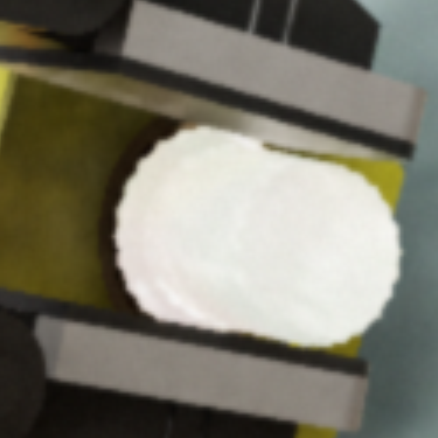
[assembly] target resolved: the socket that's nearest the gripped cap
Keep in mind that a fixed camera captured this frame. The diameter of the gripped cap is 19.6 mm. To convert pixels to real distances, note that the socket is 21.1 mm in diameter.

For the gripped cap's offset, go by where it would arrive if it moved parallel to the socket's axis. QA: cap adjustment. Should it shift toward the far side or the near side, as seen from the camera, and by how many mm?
Far side, 3.1 mm
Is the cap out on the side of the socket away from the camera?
No
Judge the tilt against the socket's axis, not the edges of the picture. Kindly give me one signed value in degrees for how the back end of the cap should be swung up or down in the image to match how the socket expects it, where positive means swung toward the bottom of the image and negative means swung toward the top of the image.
-2.6°
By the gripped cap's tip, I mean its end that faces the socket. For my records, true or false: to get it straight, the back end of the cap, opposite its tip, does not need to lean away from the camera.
False
